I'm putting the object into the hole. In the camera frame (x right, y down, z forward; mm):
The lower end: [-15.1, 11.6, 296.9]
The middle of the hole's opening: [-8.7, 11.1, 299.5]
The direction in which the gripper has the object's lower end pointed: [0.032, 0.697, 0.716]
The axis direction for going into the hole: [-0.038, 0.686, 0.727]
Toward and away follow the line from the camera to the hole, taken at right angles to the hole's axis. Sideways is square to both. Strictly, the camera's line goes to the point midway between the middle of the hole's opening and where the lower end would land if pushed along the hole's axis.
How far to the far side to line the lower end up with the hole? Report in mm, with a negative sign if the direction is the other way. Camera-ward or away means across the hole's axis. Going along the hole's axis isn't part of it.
2.1
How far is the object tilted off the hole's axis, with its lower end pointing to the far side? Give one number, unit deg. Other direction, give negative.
-1.0
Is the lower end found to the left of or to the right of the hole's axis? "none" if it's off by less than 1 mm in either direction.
left
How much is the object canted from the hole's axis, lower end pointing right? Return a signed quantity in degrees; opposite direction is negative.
4.0
